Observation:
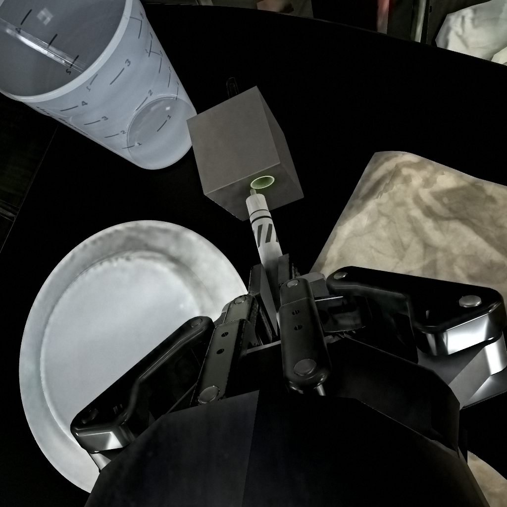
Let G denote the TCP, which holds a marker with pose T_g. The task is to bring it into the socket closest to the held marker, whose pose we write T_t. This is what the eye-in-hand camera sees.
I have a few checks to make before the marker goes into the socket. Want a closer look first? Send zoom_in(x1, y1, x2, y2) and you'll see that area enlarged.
zoom_in(180, 160, 310, 290)
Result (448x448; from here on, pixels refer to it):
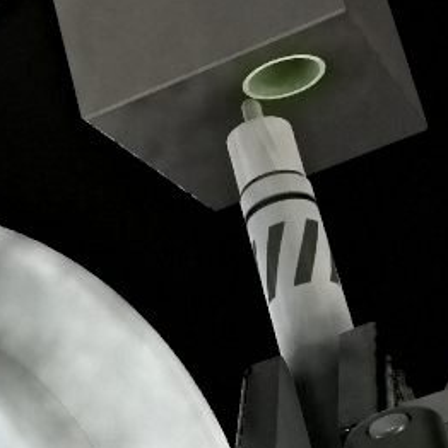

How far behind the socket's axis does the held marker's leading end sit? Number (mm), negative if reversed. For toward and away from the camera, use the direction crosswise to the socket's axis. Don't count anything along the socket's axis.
0.0

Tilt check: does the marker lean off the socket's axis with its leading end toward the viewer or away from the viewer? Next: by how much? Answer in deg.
away, 8°
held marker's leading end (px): (249, 100)
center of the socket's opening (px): (284, 77)
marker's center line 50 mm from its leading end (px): (324, 367)
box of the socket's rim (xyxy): [248, 57, 320, 96]
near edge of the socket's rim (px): (279, 61)
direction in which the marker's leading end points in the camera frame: [-0.23, -0.88, 0.41]
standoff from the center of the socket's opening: 2.1 mm
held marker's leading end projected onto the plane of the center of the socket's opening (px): (245, 89)
